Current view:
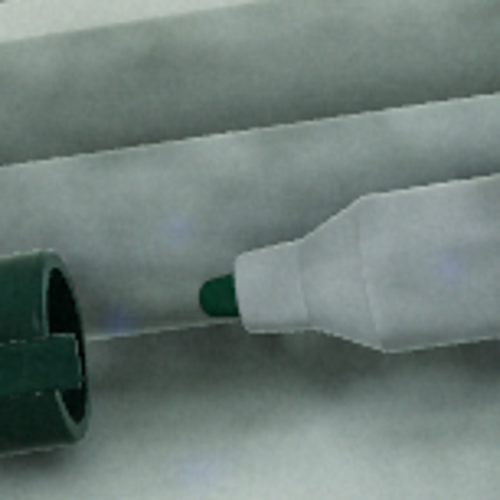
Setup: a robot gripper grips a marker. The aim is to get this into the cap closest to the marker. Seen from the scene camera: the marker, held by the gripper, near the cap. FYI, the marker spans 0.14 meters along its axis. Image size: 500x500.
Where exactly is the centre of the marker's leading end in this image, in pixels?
[200, 300]

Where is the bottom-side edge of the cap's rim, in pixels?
[79, 424]

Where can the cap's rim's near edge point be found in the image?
[50, 348]

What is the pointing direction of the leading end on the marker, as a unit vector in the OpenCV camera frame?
[-0.95, 0.18, 0.25]

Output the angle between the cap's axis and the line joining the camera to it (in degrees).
77.7°

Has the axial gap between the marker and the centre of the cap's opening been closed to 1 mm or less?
no

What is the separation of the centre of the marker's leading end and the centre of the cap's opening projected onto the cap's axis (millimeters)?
12.2 mm

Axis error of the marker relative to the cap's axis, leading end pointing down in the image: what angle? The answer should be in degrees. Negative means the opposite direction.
-0.5

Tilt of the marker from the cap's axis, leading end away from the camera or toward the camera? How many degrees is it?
away, 5.1°
